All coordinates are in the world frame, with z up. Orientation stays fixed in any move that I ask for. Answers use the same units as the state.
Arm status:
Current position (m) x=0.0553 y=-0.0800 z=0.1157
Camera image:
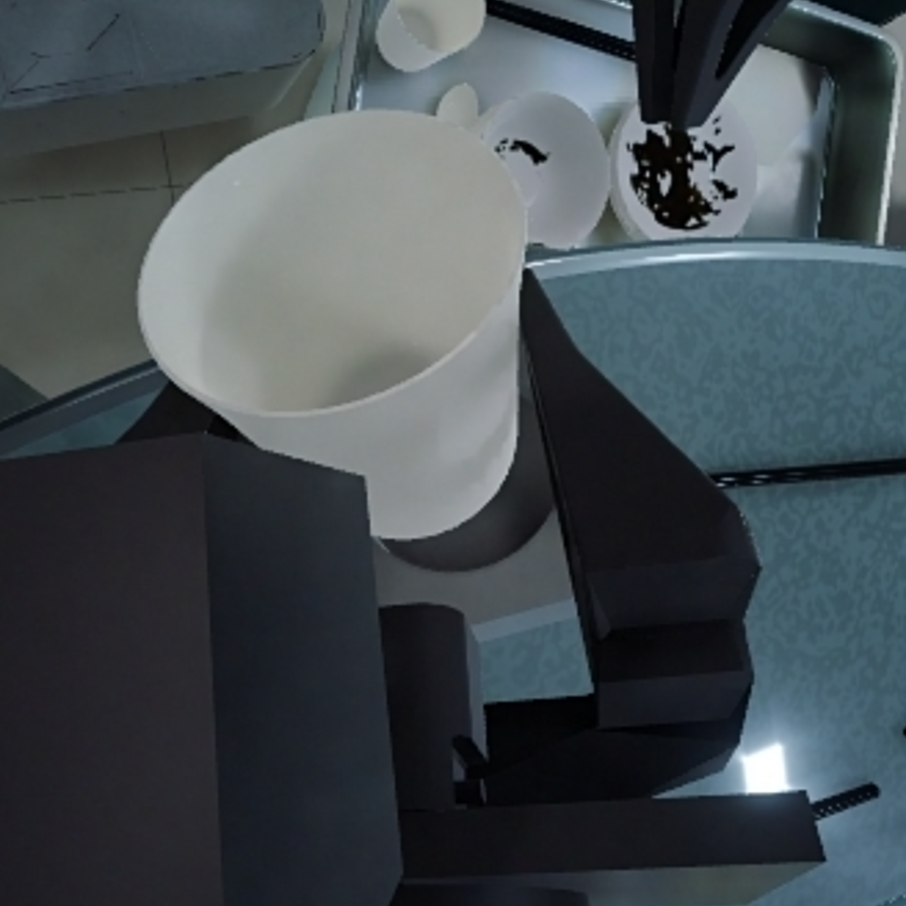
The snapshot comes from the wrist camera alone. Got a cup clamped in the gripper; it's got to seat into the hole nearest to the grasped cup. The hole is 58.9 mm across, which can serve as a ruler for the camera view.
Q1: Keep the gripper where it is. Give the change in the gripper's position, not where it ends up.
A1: x=0.0000 y=0.0000 z=0.0000
